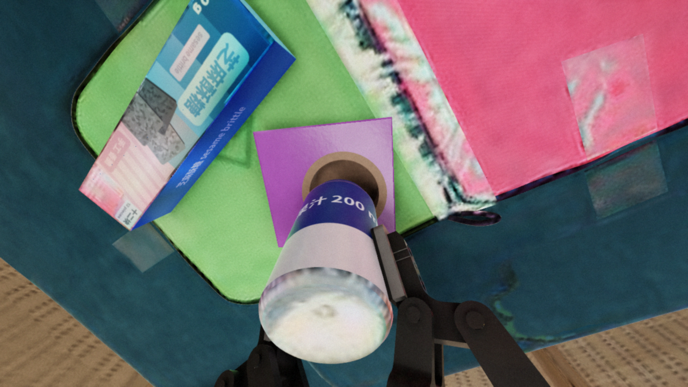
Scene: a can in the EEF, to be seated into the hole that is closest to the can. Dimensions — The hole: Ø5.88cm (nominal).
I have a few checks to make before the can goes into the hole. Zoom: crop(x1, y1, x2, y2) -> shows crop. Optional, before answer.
crop(220, 120, 480, 380)
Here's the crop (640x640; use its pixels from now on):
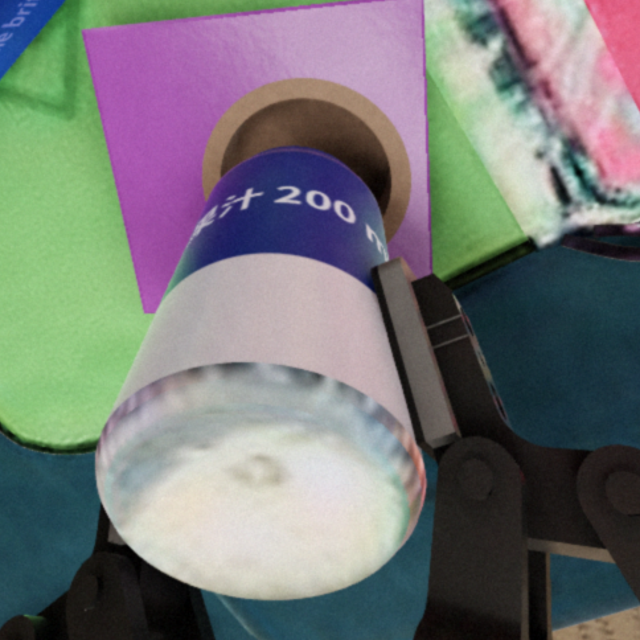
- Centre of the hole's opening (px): (304, 183)
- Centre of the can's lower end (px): (294, 215)
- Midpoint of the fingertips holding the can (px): (279, 340)
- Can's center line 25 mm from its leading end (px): (289, 257)
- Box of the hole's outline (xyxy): [221, 98, 391, 261]
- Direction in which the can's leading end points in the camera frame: [0.05, -0.43, 0.90]
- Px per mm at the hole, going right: 2.9
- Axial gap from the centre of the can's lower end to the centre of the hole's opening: 10.0 mm
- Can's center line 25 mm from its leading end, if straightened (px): (283, 247)
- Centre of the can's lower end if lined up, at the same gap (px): (301, 193)
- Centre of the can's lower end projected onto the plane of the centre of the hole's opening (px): (298, 204)

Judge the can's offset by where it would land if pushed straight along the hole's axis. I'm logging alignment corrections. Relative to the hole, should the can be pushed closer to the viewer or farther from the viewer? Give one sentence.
It should be pushed closer to the viewer.

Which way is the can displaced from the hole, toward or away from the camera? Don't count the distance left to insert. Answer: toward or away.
away

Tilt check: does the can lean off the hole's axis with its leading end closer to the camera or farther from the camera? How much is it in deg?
6° closer

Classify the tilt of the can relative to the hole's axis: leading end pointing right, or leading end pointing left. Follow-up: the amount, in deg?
5° left
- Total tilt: 8°
